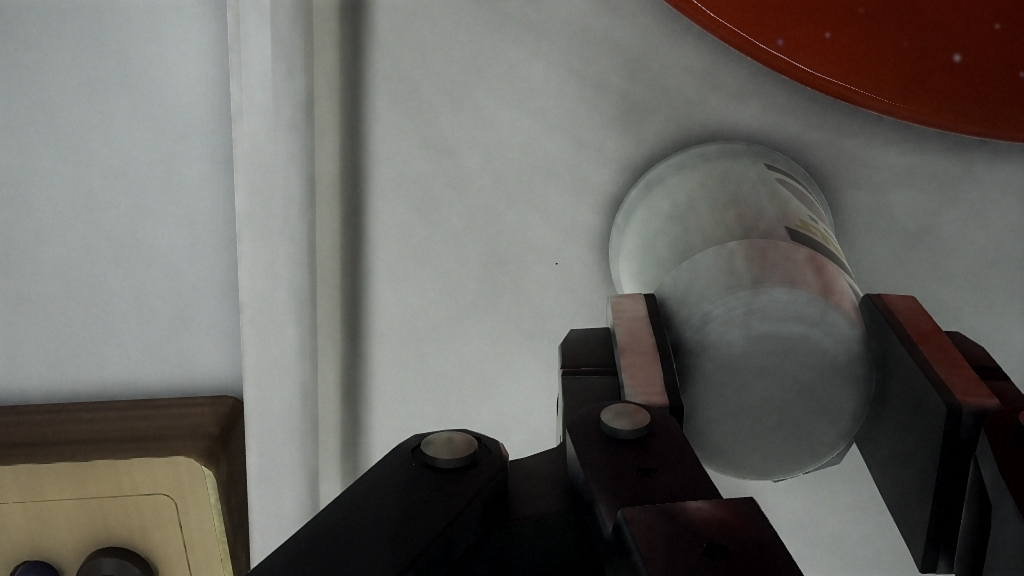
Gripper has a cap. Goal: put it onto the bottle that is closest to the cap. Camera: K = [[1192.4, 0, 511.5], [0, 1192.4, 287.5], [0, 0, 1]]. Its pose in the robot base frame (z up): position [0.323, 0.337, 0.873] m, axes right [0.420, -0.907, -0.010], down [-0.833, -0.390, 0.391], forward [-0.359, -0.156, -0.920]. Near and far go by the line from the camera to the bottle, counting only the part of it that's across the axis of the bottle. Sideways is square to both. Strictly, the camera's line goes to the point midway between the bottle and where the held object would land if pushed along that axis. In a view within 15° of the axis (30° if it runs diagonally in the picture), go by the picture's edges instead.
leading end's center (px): (749, 345)
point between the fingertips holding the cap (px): (748, 358)
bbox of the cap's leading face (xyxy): [636, 239, 863, 442]
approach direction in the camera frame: [0.01, -0.39, 0.92]
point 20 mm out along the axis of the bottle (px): (816, 479)
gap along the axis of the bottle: 4 mm
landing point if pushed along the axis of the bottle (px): (743, 331)
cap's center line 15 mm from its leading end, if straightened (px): (768, 394)

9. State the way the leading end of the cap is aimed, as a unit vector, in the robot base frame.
[-0.01, 0.00, -1.00]

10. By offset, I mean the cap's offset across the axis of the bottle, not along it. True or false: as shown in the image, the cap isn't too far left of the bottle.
False

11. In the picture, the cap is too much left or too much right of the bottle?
Too much left

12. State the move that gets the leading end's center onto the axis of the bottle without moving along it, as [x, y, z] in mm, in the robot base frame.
[-8.2, -11.9, 0.0]

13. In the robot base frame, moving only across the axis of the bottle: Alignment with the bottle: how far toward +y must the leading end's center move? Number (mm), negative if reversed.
-12

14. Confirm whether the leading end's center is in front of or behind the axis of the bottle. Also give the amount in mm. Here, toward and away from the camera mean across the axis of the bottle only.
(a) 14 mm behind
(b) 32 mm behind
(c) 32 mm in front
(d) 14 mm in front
d

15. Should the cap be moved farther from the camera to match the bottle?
Yes

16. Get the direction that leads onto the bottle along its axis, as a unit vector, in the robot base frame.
[0.00, 0.00, -1.00]

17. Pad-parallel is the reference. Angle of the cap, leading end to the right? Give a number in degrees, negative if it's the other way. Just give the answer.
0

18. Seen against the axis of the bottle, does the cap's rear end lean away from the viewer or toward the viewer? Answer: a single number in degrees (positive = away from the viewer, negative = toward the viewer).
0
